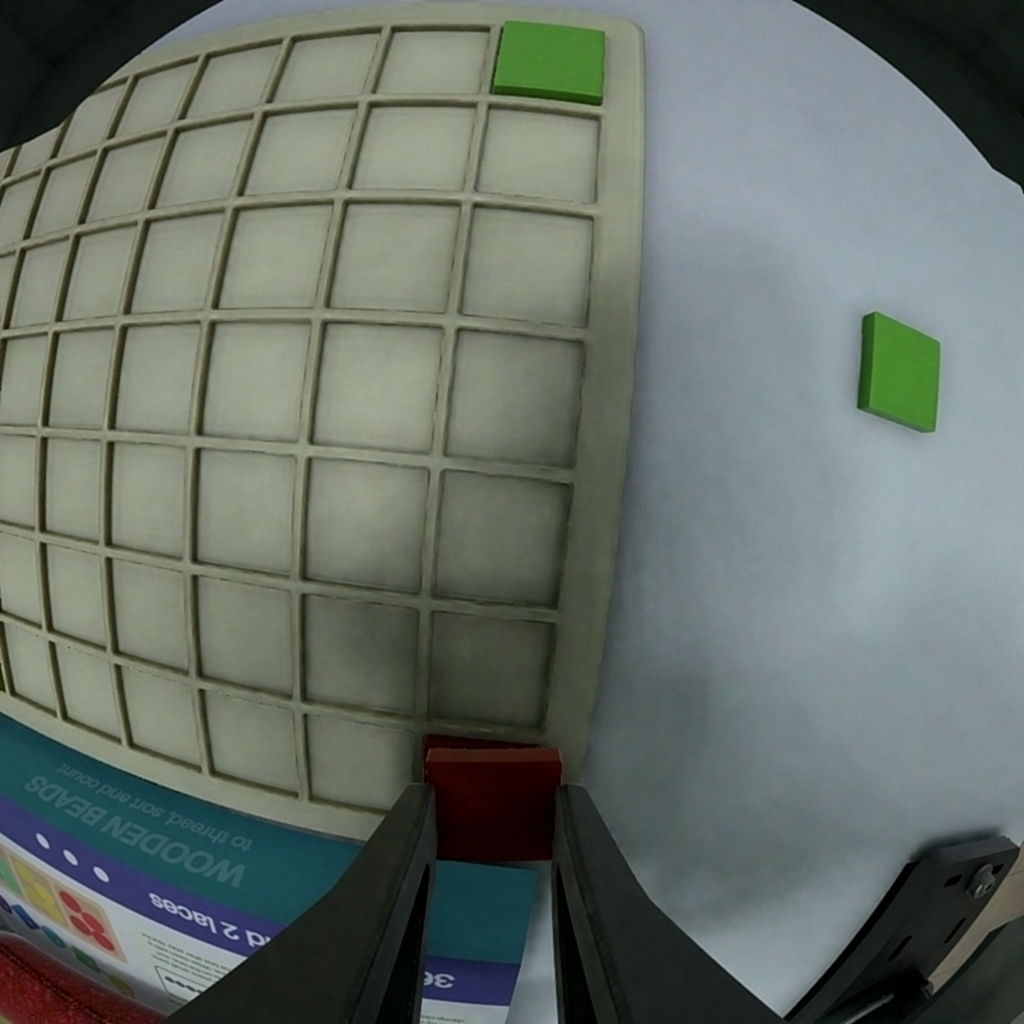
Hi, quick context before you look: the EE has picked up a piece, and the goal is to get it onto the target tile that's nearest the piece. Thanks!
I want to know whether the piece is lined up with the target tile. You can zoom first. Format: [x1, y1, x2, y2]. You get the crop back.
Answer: [360, 580, 670, 890]
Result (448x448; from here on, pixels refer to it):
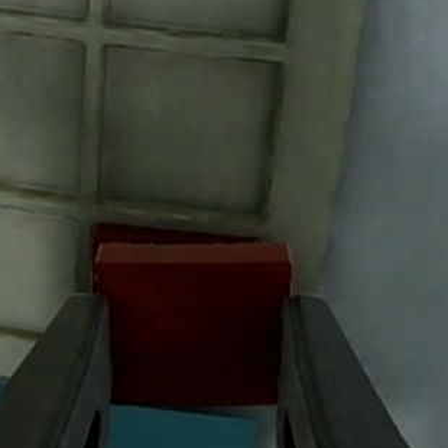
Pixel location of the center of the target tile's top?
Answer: x=171, y=308
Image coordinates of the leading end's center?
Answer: x=195, y=318
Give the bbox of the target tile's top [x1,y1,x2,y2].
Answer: [89, 234, 260, 371]
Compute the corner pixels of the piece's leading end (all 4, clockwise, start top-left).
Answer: x=99, y=241, x=288, y=241, x=283, y=382, x=111, y=383
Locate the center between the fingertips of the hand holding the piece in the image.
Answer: x=195, y=322
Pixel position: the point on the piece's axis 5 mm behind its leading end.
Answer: x=195, y=339
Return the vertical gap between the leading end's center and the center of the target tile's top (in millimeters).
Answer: 12 mm
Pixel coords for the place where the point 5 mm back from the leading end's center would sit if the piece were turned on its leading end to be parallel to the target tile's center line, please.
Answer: x=194, y=340
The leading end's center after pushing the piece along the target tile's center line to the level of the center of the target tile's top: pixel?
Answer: x=196, y=274
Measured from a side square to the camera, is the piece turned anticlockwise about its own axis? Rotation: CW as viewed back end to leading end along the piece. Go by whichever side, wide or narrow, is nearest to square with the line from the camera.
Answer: Yes
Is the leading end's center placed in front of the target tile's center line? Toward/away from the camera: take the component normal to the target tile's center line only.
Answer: Yes
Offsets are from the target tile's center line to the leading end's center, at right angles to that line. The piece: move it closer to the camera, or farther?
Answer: Farther
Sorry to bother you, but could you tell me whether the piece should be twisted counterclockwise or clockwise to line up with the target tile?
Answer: Clockwise
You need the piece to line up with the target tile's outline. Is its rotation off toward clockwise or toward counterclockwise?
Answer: It's off toward counterclockwise.
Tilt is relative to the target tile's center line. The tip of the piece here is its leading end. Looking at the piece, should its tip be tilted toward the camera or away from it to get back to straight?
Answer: toward
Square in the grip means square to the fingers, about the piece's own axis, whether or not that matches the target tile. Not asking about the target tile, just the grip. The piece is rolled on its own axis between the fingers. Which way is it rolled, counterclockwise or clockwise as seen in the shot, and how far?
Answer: Counterclockwise, 2°
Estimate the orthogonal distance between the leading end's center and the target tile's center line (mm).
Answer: 8 mm
